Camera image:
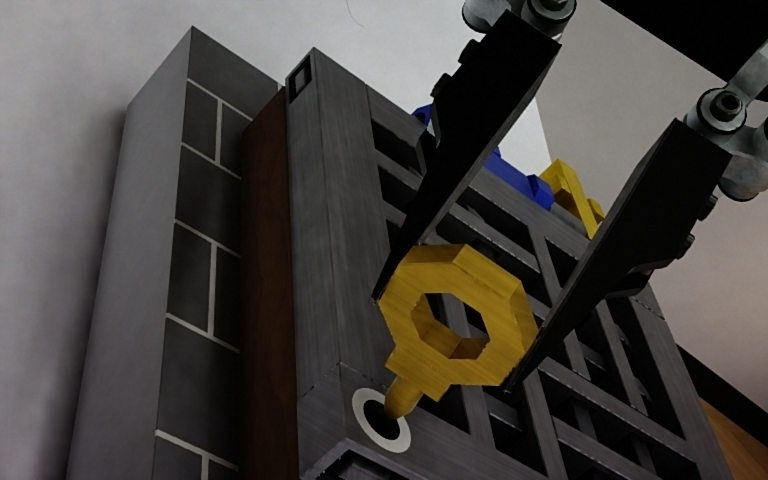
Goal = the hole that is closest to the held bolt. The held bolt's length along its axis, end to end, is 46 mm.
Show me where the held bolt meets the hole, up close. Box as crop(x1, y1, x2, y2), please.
crop(360, 280, 560, 480)
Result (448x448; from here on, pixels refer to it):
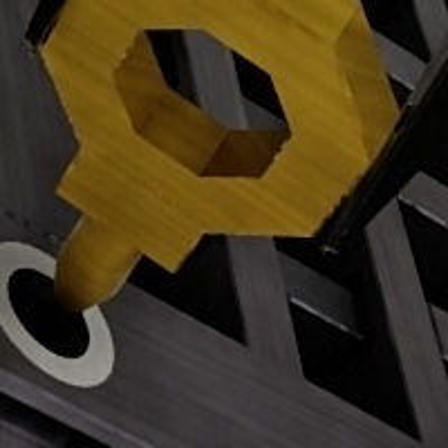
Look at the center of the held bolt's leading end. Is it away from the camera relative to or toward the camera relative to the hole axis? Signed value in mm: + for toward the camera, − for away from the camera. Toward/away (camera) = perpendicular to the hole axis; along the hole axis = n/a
-0.1
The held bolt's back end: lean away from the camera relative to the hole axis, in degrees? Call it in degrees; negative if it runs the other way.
-23
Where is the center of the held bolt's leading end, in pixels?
x=72, y=294
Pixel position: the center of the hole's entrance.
x=48, y=313
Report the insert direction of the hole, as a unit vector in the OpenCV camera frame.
[-0.65, 0.63, 0.42]
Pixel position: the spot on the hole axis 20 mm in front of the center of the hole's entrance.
x=203, y=178
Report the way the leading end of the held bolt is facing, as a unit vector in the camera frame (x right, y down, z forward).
[-0.34, 0.62, 0.71]
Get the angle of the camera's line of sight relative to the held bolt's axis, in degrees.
37
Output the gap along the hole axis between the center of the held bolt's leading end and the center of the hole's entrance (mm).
3.0
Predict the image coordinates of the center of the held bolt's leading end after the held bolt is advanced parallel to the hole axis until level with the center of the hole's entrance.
x=50, y=313
